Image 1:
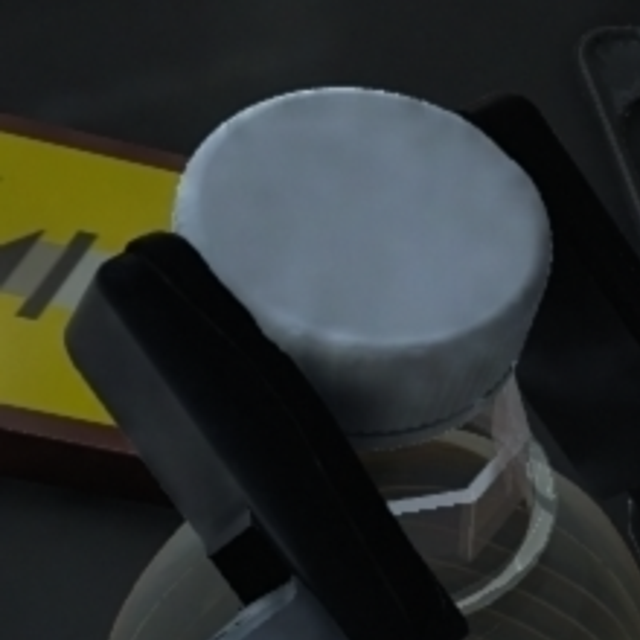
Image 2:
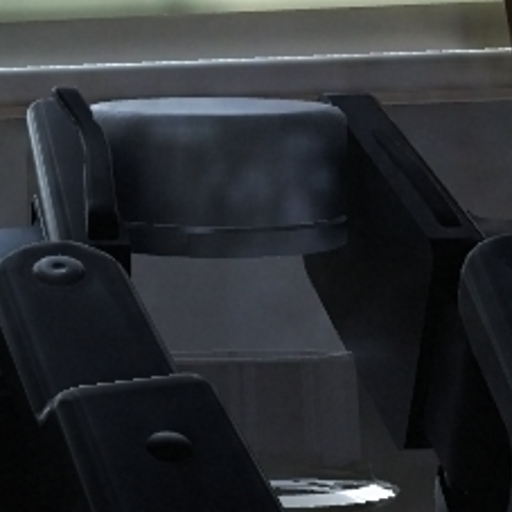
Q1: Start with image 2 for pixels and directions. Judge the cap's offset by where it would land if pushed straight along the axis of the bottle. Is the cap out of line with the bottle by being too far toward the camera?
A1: No
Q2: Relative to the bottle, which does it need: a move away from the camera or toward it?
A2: toward
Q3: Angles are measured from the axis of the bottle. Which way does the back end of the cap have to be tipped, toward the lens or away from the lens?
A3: Away from the lens
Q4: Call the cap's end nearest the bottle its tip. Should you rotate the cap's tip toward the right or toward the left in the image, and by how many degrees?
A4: Toward the right, 2°
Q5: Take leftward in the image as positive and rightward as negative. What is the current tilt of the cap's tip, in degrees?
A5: 2°
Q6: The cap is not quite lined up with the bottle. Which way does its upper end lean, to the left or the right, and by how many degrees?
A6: To the right, 2°
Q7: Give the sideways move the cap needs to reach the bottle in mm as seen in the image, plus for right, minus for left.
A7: +2.4 mm
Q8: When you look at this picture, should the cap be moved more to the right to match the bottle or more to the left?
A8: right
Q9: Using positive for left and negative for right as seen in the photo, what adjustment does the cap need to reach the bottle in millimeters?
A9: -2.4 mm
